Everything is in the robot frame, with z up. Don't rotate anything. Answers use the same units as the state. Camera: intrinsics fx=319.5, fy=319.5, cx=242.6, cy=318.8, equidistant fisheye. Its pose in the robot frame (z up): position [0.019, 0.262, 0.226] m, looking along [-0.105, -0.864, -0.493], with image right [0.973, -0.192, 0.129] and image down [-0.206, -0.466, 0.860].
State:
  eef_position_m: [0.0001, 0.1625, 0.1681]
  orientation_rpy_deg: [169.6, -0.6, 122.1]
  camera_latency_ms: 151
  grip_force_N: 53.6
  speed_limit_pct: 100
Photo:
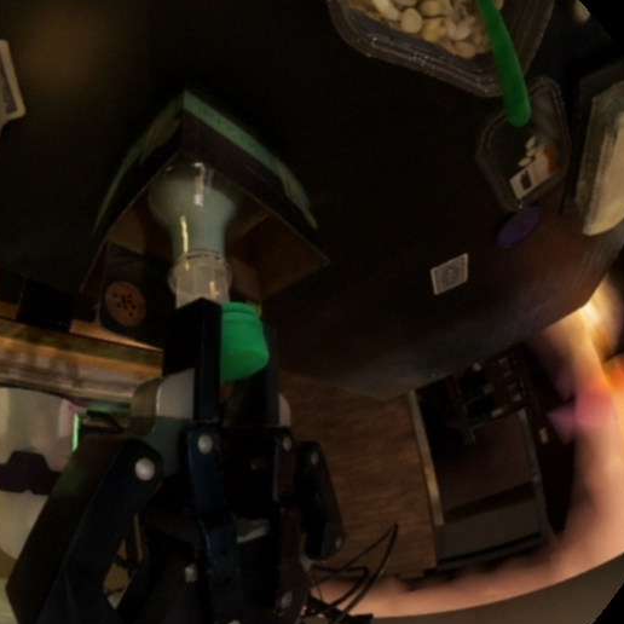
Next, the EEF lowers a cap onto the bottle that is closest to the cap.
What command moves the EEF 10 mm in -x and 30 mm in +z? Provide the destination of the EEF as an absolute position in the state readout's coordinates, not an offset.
[-0.0099, 0.1625, 0.1981]
